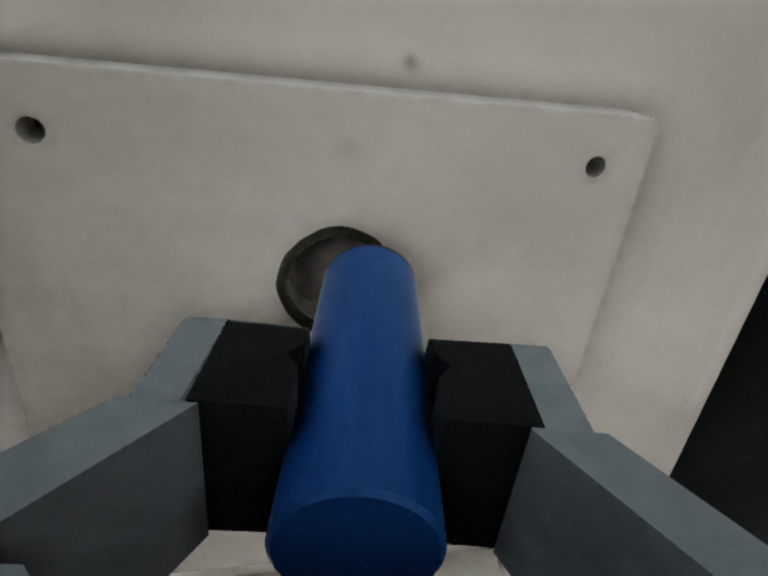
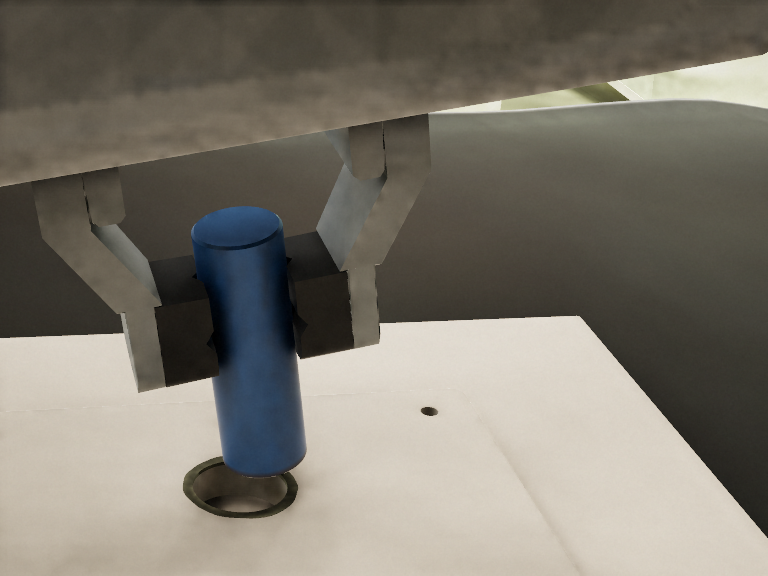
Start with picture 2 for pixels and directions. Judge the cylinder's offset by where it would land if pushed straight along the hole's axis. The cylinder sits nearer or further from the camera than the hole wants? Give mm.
Further, 3.3 mm.
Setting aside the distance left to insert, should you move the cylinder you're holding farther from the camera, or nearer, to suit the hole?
Nearer
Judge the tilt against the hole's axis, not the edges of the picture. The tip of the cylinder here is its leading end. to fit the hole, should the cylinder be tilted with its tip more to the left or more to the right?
left
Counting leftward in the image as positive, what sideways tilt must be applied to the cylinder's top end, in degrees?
-9.2°
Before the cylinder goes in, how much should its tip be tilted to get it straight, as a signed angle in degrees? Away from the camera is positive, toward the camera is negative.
-4.7°
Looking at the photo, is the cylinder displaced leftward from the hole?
No
